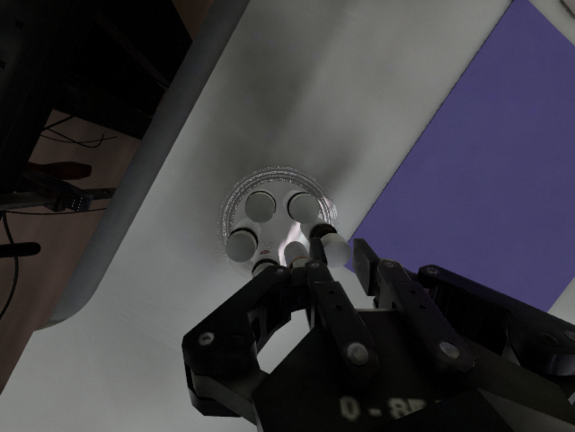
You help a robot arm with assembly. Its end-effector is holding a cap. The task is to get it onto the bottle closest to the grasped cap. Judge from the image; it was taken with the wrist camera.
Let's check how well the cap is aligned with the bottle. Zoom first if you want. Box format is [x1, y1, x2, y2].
[290, 200, 390, 300]
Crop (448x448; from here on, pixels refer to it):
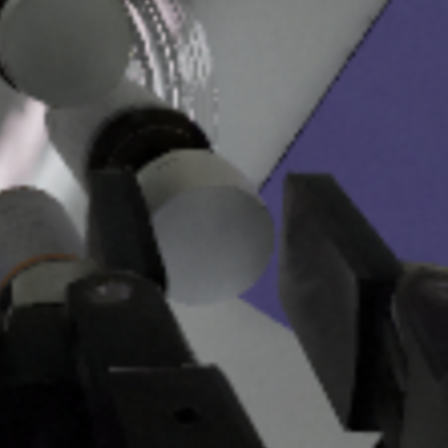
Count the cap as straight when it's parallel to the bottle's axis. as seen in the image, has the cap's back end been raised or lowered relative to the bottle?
it's been lowered.
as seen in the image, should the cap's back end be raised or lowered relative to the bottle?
it should be raised.
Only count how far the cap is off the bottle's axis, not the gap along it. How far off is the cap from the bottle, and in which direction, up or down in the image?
1.4 mm down
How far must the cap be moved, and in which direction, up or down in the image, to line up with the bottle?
1.4 mm up
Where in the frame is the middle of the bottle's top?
(164,184)
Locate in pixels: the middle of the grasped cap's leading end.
(185,206)
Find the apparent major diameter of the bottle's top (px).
107 px
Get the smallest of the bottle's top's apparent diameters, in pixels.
101 px
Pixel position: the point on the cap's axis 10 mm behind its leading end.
(201,236)
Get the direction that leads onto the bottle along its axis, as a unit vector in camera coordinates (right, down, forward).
[-0.08, -0.13, 0.99]
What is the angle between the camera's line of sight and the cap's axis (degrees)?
31°
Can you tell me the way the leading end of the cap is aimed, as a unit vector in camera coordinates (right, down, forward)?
[-0.08, -0.34, 0.94]
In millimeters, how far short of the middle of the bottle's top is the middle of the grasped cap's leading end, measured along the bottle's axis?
9.2 mm
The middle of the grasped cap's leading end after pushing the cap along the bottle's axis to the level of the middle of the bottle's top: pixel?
(171,192)
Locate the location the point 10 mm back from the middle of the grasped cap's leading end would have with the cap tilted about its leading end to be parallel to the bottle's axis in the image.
(202,222)
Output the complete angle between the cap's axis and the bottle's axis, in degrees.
13°
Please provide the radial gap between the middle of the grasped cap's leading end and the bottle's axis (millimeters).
1.9 mm
